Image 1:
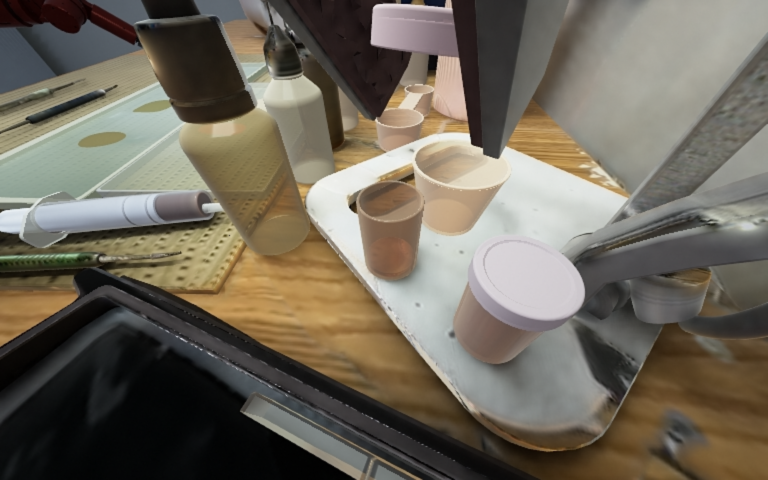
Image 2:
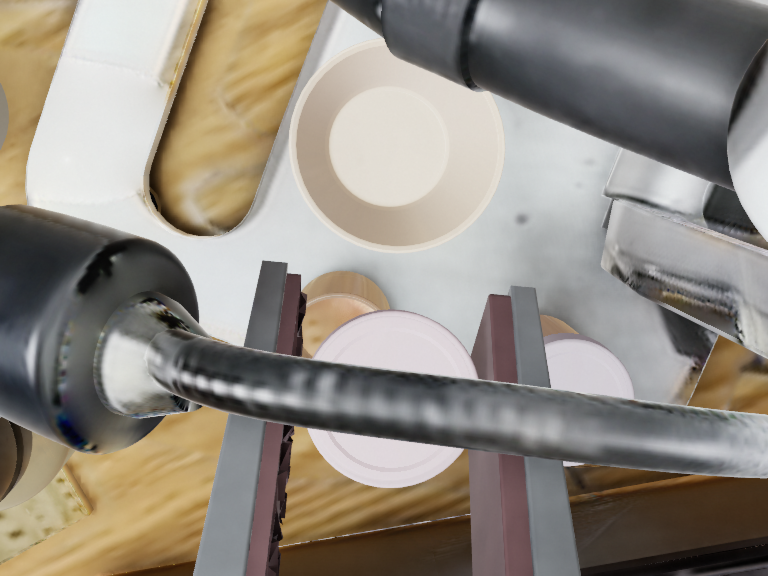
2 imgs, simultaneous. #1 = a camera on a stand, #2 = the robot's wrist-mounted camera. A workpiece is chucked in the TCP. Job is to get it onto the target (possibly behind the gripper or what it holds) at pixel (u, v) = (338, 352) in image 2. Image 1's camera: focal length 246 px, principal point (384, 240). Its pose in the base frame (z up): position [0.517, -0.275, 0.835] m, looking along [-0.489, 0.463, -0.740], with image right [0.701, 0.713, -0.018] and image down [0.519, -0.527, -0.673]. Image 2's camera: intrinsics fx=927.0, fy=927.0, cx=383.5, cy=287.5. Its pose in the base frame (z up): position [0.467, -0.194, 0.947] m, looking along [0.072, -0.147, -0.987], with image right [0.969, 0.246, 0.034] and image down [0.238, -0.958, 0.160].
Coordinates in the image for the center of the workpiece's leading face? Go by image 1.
(430, 51)
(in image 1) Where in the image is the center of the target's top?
(390, 199)
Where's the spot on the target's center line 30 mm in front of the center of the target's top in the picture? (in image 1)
(390, 92)
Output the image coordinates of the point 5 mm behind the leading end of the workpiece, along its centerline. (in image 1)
(436, 17)
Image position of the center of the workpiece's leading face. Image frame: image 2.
(389, 395)
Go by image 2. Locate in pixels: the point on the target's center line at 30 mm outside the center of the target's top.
(335, 399)
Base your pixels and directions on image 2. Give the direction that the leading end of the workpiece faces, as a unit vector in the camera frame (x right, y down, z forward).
[-0.05, 0.00, 1.00]
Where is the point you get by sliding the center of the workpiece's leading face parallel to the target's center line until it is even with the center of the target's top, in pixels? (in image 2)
(380, 336)
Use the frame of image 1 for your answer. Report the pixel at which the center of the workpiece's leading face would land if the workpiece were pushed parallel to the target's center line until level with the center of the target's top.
(415, 201)
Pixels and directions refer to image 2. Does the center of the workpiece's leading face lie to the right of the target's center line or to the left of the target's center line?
Right
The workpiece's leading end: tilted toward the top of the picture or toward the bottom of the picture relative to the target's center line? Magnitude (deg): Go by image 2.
Down, 9 degrees
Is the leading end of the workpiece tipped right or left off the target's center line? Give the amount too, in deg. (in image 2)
Left, 1 degree
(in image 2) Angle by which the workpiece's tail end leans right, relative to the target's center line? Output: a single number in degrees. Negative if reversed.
+1
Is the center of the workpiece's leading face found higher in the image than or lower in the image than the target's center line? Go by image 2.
Higher
